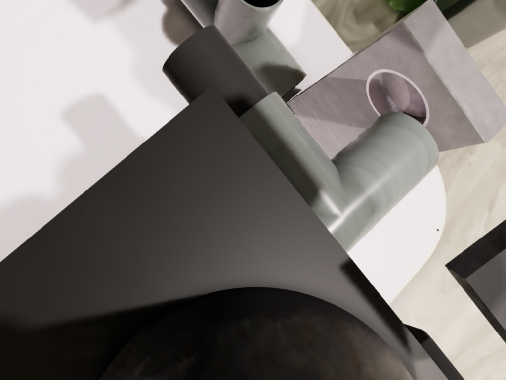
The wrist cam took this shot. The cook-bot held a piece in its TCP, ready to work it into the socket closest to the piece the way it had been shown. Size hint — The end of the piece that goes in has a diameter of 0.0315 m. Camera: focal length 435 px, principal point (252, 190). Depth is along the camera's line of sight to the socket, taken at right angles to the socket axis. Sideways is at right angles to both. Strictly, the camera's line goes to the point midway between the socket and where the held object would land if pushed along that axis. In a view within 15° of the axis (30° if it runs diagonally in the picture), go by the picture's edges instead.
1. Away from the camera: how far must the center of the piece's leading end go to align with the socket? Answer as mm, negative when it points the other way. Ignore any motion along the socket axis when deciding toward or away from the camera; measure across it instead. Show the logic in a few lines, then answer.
Leading end at (407, 141), socket at (396, 102)
Gap along the axis ≈ 19.0 mm
Pushed straight in, it lands at (434, 115)
Its miss has a component of 17.1 px closer to the camera
Scale that way ≈ 1.43 px/mm
Offset = 17.1 / 1.43 = 12.0 mm
Answer: 12.0
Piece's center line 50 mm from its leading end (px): (326, 216)
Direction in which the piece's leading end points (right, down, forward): [0.73, -0.63, 0.26]
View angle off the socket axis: 54 degrees
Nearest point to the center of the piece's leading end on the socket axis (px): (369, 126)
